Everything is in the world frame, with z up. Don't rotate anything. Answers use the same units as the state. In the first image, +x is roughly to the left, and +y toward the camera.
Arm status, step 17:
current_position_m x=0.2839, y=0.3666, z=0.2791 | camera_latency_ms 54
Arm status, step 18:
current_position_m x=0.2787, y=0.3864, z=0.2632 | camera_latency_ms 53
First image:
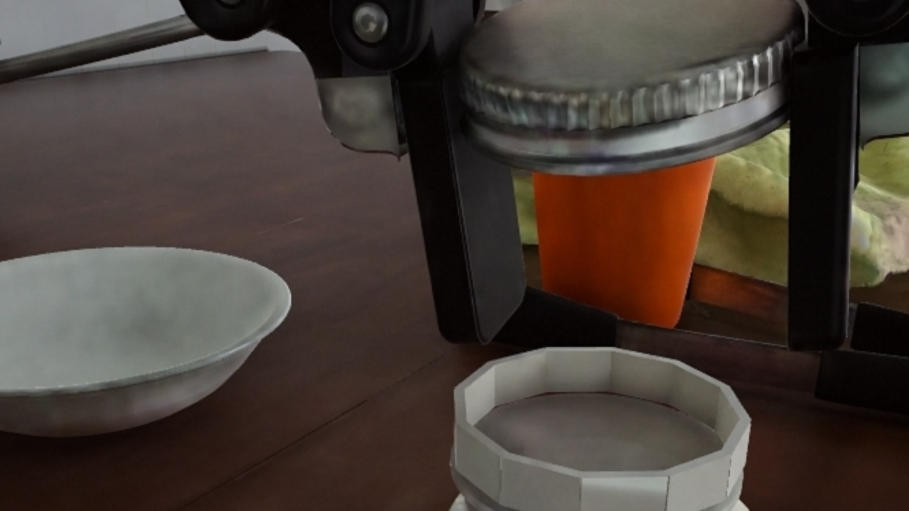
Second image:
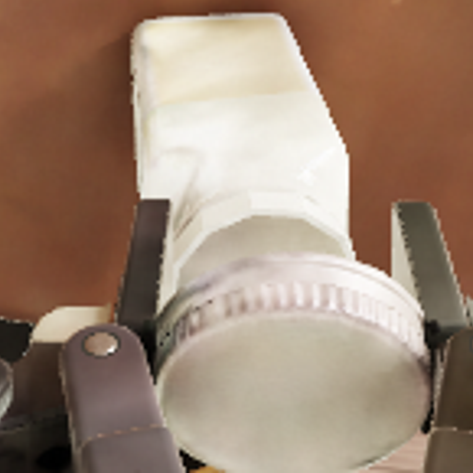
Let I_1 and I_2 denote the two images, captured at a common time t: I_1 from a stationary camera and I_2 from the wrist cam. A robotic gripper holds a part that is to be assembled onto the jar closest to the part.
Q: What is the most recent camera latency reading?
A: 53 ms
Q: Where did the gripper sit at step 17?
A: x=0.2839, y=0.3666, z=0.2791
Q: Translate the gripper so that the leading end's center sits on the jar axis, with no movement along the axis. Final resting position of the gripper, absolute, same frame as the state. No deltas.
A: x=0.2803, y=0.4013, z=0.2632
